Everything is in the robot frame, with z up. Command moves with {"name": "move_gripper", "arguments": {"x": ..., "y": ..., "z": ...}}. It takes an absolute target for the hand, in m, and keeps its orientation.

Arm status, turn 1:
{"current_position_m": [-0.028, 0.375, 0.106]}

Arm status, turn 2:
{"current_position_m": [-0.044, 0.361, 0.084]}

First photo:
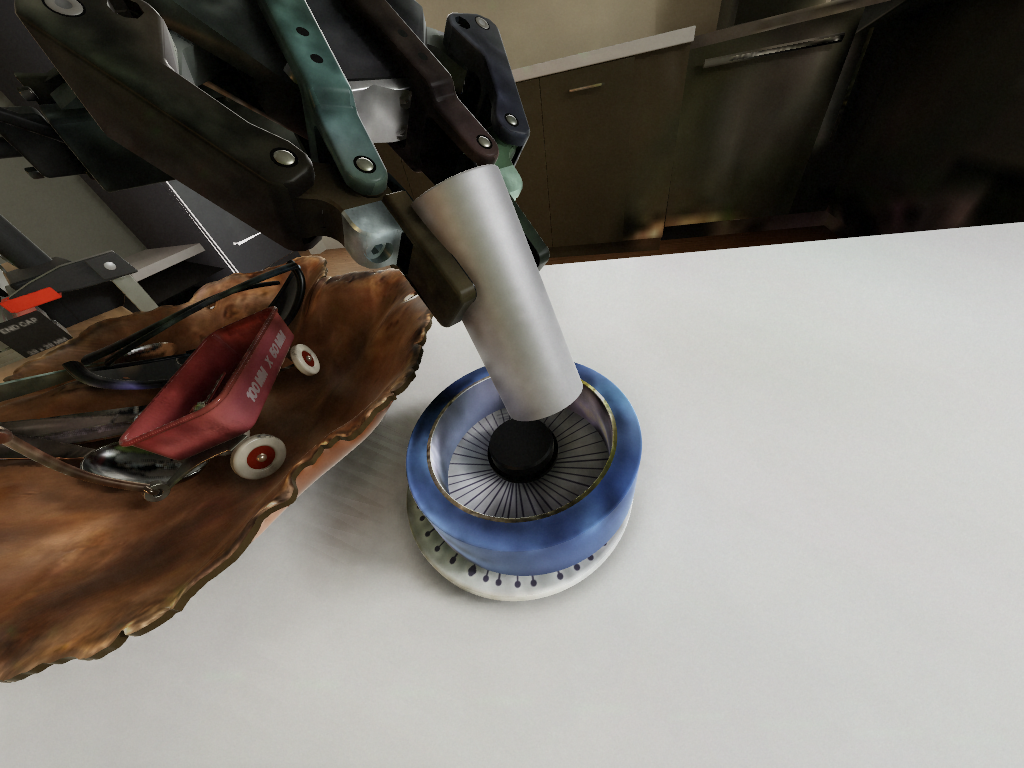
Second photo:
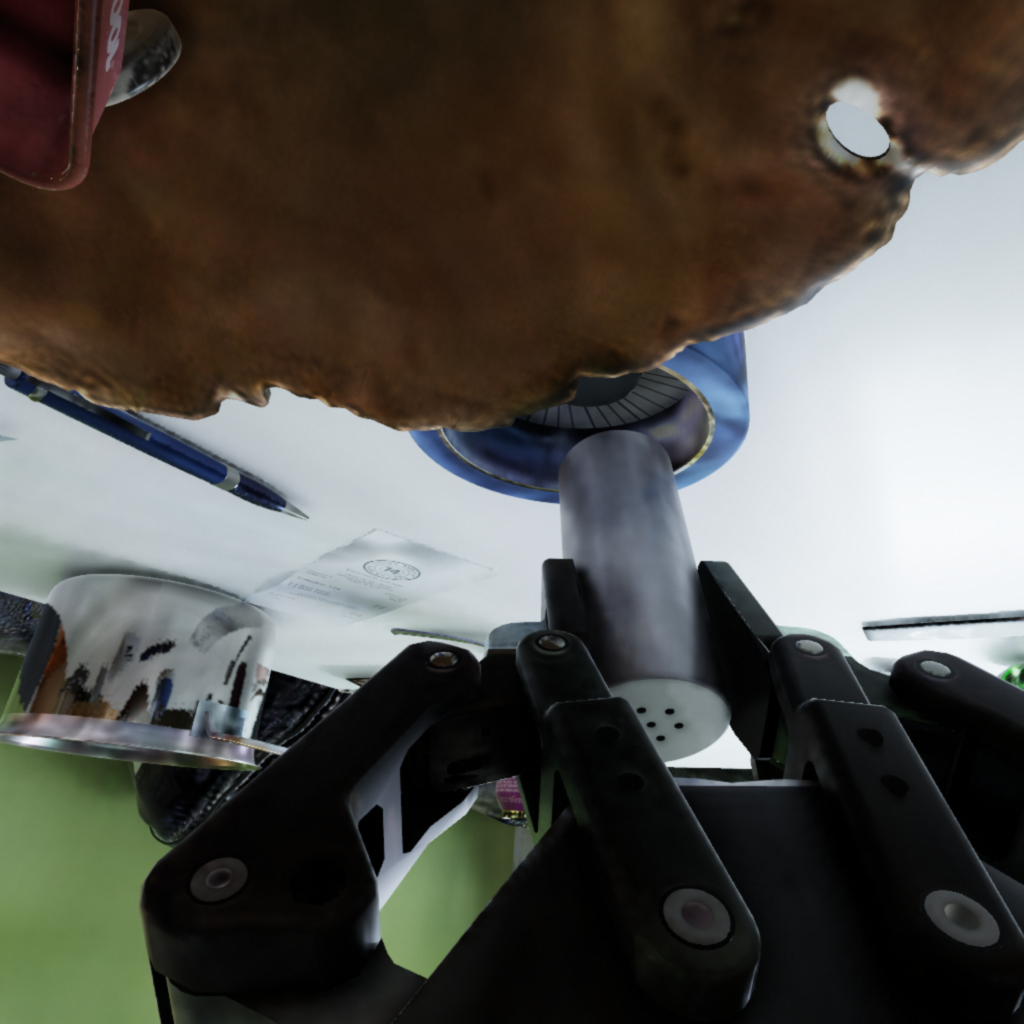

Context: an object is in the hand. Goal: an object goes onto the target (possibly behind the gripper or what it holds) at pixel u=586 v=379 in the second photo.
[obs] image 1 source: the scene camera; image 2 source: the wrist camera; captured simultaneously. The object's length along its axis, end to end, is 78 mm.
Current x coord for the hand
-0.044 m

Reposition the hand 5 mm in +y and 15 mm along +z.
{"name": "move_gripper", "arguments": {"x": -0.044, "y": 0.366, "z": 0.099}}

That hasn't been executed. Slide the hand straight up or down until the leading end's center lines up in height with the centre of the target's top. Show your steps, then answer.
Now at [-0.044, 0.361, 0.084]
Move by [0.000, 0.000, -0.025]
x: -0.044 + 0.000 = -0.044
y: 0.361 + 0.000 = 0.361
z: 0.084 - 0.025 = 0.059
Answer: {"name": "move_gripper", "arguments": {"x": -0.044, "y": 0.361, "z": 0.059}}

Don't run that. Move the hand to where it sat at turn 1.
{"name": "move_gripper", "arguments": {"x": -0.028, "y": 0.375, "z": 0.106}}
